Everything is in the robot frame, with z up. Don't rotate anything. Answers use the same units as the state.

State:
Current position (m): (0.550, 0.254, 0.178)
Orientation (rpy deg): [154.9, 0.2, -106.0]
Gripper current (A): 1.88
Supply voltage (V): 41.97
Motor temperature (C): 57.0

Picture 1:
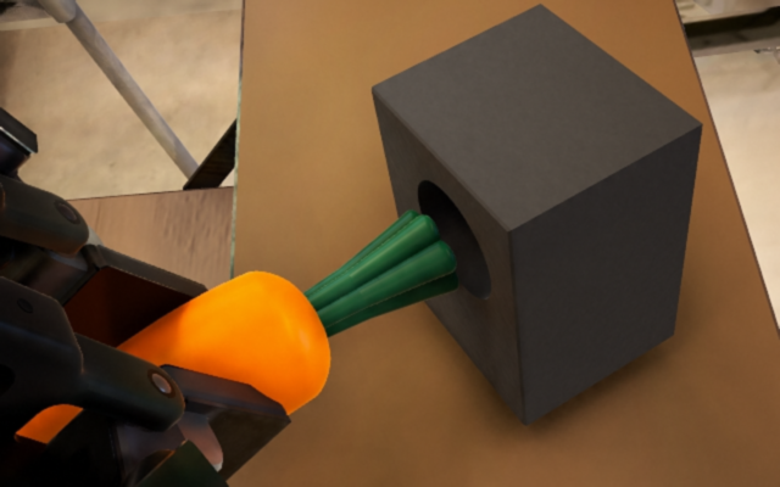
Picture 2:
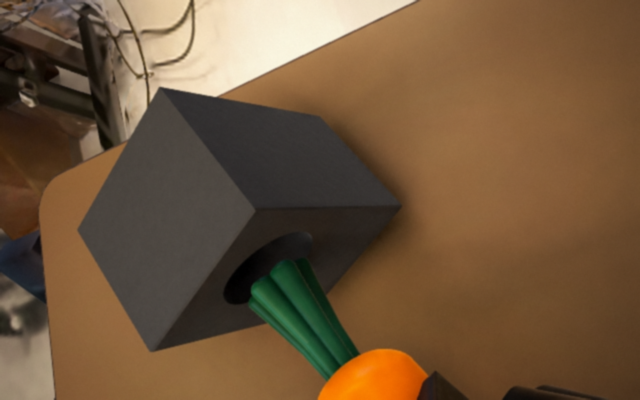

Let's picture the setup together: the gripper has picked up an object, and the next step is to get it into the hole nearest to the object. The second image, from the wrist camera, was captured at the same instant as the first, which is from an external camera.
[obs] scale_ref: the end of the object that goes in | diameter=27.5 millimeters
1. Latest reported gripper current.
1.88 A
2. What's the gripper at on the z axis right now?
0.178 m
